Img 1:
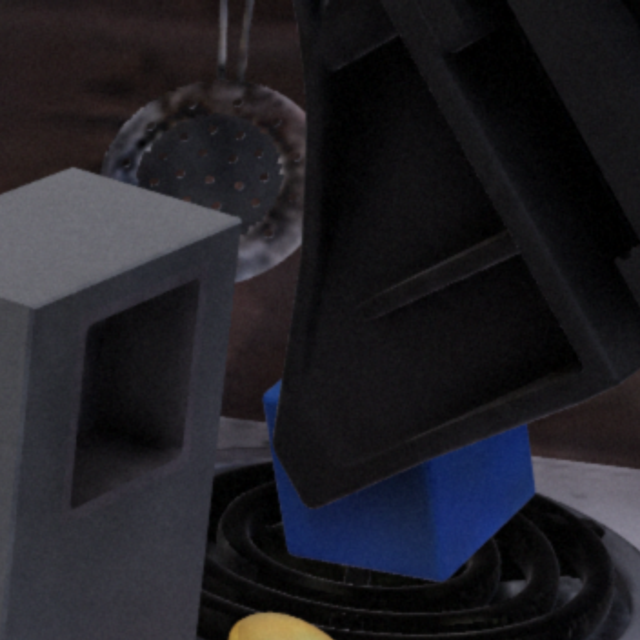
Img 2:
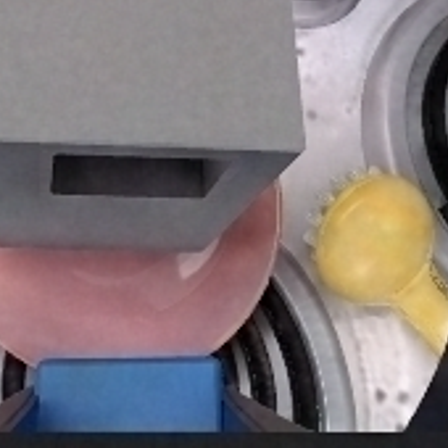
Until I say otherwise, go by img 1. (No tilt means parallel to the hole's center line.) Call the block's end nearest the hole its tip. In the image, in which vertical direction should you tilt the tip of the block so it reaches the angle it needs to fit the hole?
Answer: Up

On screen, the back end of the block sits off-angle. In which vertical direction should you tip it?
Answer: Down

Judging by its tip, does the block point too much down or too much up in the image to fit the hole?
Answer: down

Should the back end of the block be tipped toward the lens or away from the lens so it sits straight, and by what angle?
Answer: Away from the lens, 4.9°

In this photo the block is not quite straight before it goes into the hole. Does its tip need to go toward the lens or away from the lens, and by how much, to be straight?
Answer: Toward the lens, 4.9°

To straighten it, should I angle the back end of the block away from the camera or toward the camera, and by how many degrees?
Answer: Away from the camera, 4.9 degrees

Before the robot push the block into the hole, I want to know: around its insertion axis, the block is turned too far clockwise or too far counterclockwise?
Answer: Too far counterclockwise

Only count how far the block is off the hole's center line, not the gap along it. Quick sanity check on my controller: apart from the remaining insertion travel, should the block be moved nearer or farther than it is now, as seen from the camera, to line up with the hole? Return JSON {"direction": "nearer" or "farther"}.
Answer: {"direction": "farther"}

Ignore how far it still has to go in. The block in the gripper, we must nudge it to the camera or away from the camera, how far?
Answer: Away from the camera, 1.6 mm.

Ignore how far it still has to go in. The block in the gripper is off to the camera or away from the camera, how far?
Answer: To the camera, 1.6 mm.

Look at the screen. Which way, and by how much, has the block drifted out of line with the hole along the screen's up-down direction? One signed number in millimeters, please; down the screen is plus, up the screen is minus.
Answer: -3.3 mm
